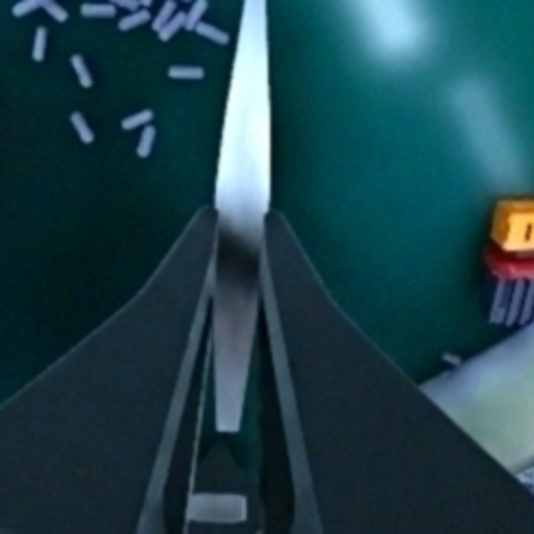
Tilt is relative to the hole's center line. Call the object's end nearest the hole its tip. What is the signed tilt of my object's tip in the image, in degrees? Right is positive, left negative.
-3°
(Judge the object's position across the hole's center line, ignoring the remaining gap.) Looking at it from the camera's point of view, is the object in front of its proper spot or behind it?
behind
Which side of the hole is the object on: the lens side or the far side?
the far side
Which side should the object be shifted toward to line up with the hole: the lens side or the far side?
the lens side
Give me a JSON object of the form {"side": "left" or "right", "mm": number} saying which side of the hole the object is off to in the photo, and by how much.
{"side": "right", "mm": 3.8}
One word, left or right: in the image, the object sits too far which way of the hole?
right
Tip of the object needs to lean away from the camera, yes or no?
No
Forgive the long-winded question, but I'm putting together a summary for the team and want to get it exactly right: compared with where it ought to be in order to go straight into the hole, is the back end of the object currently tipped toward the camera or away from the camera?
Toward
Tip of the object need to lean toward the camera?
Yes
